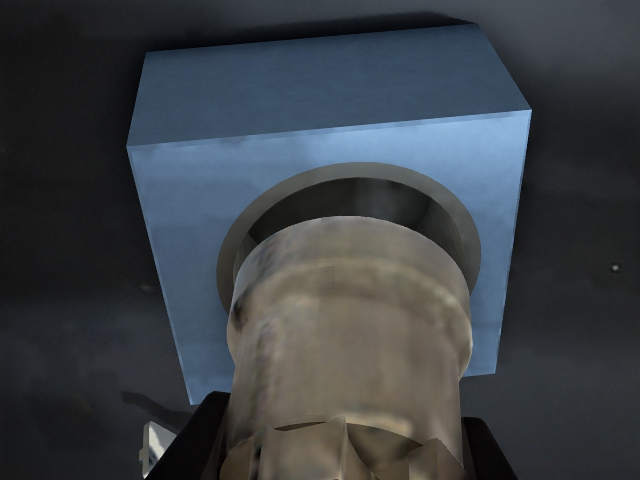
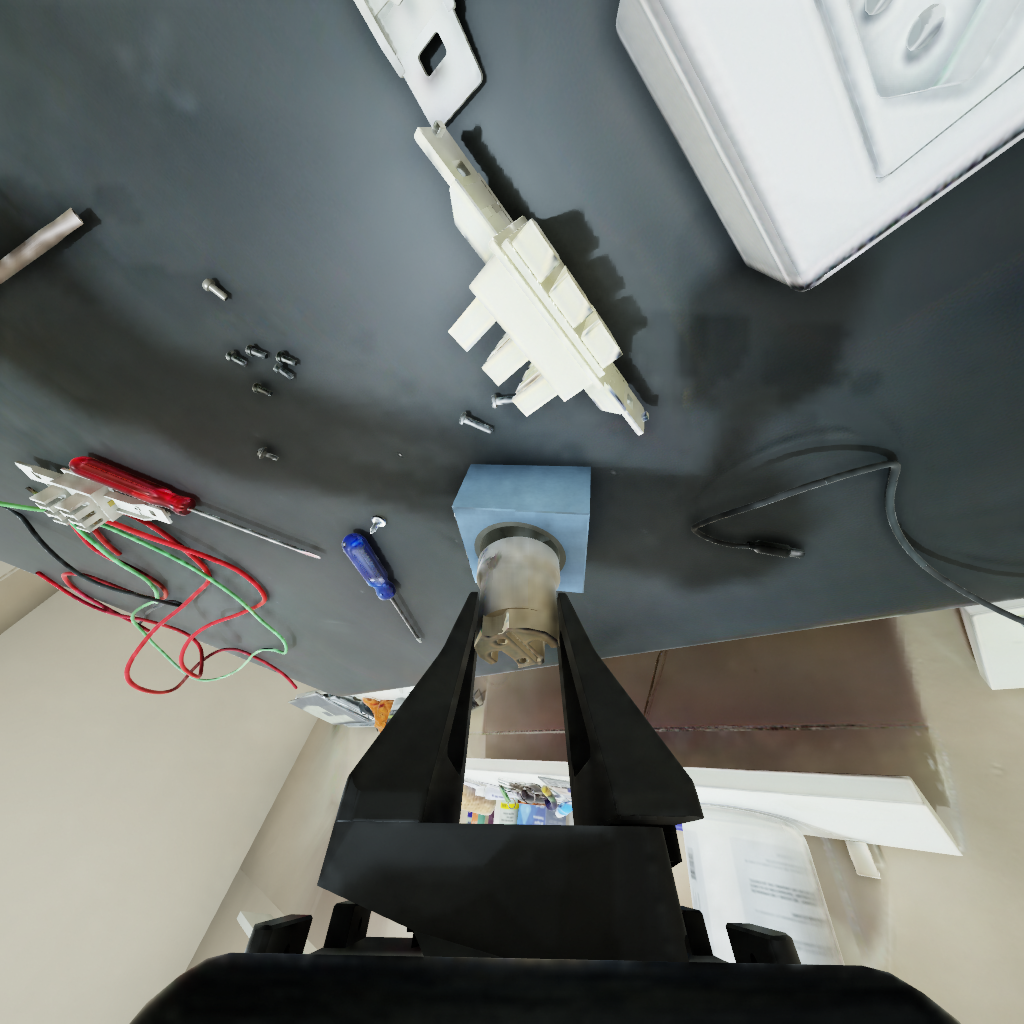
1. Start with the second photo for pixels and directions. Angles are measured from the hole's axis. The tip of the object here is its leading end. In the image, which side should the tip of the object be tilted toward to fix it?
Right
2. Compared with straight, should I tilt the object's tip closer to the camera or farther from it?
Closer to the camera.
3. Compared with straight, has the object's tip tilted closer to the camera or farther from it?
Farther from the camera.
